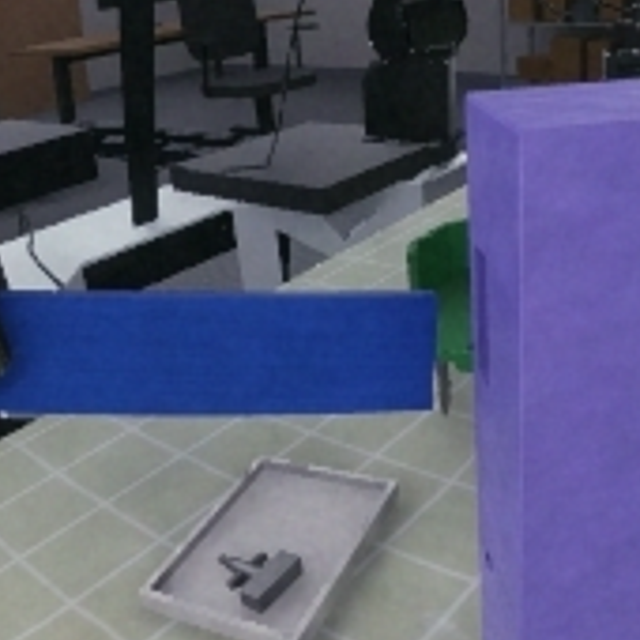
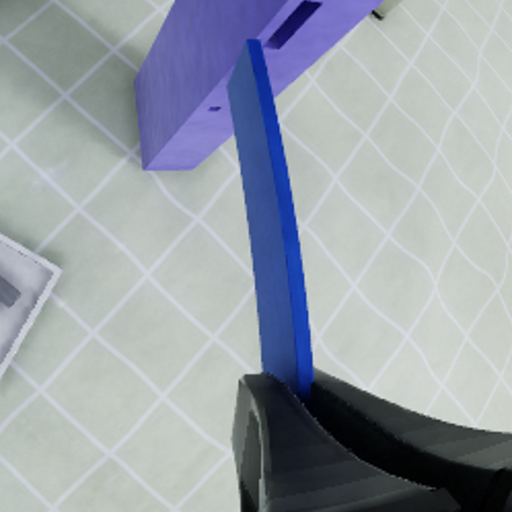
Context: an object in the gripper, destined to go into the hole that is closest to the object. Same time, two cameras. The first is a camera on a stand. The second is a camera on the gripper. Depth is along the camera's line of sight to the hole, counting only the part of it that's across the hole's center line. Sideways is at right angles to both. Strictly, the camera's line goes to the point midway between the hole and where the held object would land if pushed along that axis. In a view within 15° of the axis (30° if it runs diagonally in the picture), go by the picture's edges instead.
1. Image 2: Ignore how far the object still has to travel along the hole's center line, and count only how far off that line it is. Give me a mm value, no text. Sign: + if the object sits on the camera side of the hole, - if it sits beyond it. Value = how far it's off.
-4.0
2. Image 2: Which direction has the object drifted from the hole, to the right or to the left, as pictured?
It has drifted to the left.
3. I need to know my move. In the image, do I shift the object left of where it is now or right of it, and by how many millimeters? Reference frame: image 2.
Right of it, 15.7 mm
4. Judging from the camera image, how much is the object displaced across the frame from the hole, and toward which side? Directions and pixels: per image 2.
15.7 mm toward the left
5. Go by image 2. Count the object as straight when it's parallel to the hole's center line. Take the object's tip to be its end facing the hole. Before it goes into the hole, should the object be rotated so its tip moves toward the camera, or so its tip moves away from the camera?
It should be rotated so its tip moves toward the camera.
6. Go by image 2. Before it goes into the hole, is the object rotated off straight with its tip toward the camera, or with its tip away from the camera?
It's rotated with its tip away from the camera.
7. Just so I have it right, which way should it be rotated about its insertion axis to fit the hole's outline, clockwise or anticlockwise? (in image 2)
Clockwise
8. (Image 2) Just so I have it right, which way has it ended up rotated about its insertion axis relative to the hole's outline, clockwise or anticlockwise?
Anticlockwise
